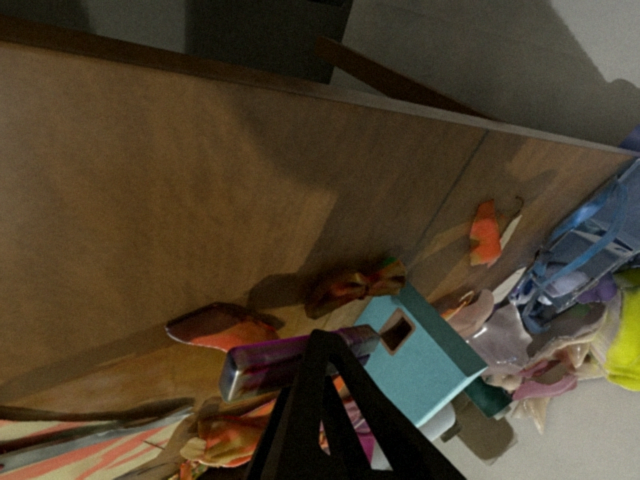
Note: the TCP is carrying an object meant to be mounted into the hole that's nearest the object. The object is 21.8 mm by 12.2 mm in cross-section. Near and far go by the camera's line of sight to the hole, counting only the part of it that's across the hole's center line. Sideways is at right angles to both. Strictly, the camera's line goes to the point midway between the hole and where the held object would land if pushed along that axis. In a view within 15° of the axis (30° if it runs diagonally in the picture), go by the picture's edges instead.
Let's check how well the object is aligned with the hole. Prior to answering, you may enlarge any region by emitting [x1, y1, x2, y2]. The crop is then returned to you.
[200, 210, 440, 450]
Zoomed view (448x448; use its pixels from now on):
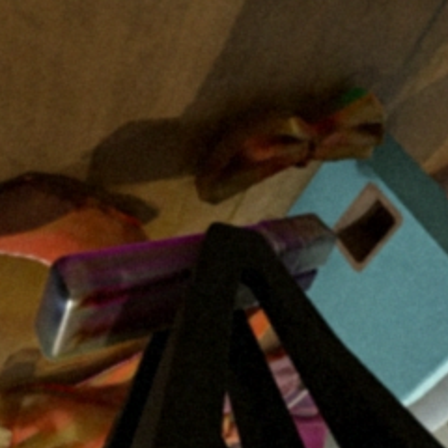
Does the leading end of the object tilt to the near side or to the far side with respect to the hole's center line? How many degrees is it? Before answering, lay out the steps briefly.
If it were straight, the object would be seen about 43° from end-on
It's seen about 44° from end-on
Its rear end leans 44 - 43 = 1° to the far side, so its leading end points to the near side
Answer: 1 degree to the near side
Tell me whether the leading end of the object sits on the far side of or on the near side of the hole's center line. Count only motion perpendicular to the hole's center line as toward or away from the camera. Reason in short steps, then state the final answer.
Leading end at (314, 250), hole at (364, 227)
Gap along the axis ≈ 29.7 mm
Pushed straight in, it lands at (373, 234)
Its miss has a component of 6.5 px to the near side
Scale that way ≈ 2.37 px/mm
Offset = 6.5 / 2.37 = 2.7 mm
Answer: near side
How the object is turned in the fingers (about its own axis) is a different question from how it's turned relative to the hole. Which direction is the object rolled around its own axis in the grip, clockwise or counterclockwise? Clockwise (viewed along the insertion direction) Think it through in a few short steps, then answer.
Across its leading end, its midline runs from (302, 237) to (328, 264)
Square in the fingers, that would run from (304, 233) to (326, 268)
So it's rolled about 13° counterclockwise
Answer: counterclockwise
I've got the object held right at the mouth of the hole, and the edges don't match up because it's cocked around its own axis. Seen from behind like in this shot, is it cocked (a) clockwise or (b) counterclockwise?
b
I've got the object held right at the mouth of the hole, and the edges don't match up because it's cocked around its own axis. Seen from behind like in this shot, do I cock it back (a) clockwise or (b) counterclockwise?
a
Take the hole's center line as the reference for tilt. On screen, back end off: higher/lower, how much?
Higher, 2°
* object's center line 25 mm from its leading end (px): (252, 264)
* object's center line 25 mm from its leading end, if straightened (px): (254, 267)
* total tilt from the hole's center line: 2 degrees
